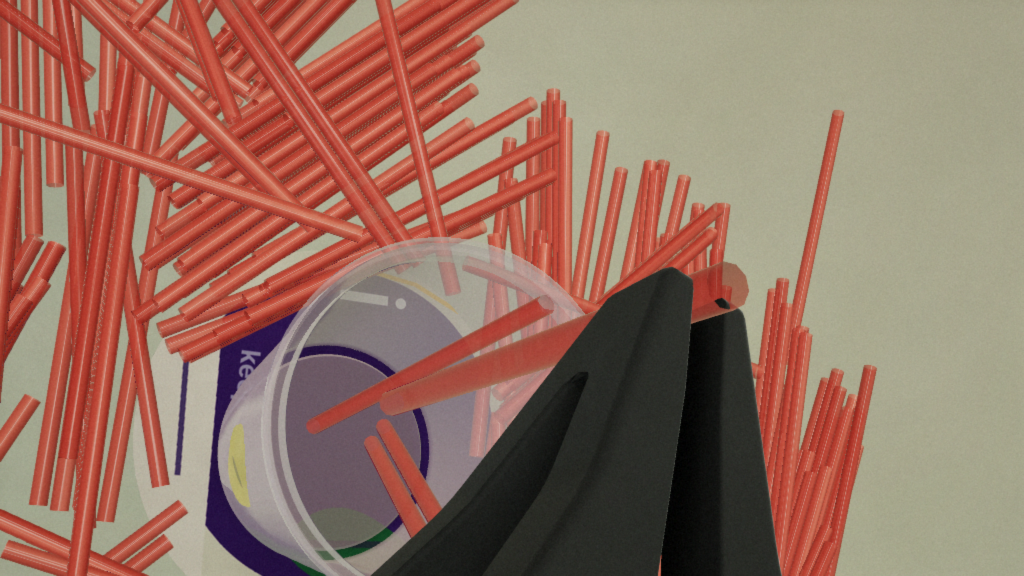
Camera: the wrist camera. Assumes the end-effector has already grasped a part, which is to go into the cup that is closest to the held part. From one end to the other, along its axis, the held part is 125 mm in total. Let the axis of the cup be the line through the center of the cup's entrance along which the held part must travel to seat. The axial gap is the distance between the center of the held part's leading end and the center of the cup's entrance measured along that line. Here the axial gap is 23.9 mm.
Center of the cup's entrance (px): [457, 423]
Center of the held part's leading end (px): [391, 403]
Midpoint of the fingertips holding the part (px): [677, 298]
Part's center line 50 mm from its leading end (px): [477, 373]
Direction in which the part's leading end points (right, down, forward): [-0.40, 0.20, 0.90]
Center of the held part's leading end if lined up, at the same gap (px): [495, 414]
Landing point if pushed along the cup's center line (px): [361, 412]

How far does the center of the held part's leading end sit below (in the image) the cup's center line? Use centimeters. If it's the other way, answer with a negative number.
-0.8

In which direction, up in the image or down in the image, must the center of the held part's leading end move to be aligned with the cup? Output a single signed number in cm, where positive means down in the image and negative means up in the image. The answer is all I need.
0.8

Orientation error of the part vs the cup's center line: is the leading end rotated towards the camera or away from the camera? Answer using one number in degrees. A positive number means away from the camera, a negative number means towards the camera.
0.2

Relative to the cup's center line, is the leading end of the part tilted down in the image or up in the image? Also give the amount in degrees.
Down, 0.6°

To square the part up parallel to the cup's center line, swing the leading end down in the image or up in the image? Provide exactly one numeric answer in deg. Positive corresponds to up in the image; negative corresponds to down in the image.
0.6

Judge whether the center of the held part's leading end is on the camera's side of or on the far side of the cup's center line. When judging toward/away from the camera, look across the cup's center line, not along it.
Camera's side

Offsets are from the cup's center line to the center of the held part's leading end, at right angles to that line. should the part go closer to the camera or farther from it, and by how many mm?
farther from the camera, 23 mm
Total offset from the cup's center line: 2.4 cm
